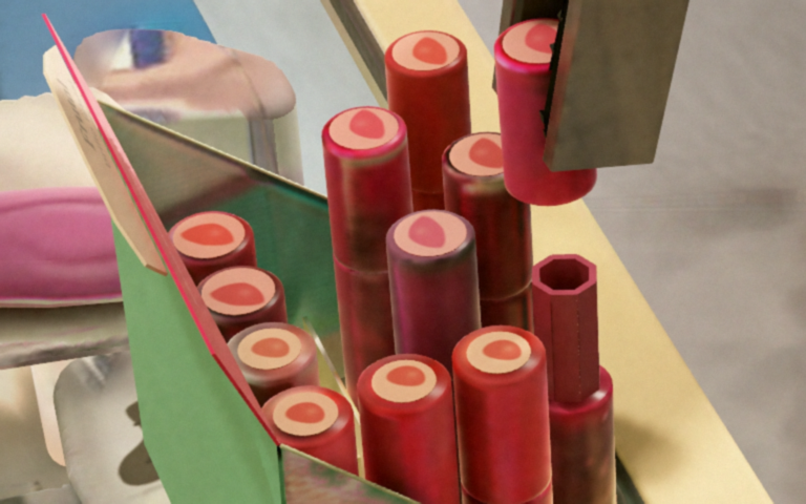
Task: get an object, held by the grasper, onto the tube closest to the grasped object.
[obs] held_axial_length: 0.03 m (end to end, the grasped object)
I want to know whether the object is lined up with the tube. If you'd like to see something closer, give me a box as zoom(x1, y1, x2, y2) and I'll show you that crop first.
zoom(330, 0, 790, 460)
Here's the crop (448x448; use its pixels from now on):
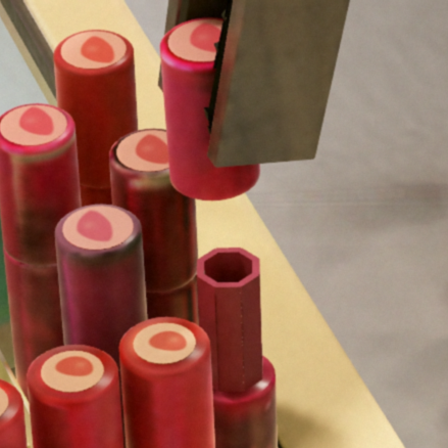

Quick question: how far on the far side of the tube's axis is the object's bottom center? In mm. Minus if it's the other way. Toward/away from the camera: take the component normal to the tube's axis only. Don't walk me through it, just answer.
-1.1

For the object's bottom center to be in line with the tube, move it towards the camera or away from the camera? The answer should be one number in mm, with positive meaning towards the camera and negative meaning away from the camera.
-1.1

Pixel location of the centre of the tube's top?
(228, 266)

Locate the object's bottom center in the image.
(215, 175)

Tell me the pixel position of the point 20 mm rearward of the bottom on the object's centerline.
(209, 87)

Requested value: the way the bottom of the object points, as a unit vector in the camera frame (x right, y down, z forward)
[0.08, 0.80, 0.60]

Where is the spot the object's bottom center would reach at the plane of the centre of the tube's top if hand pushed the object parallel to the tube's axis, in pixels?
(219, 270)
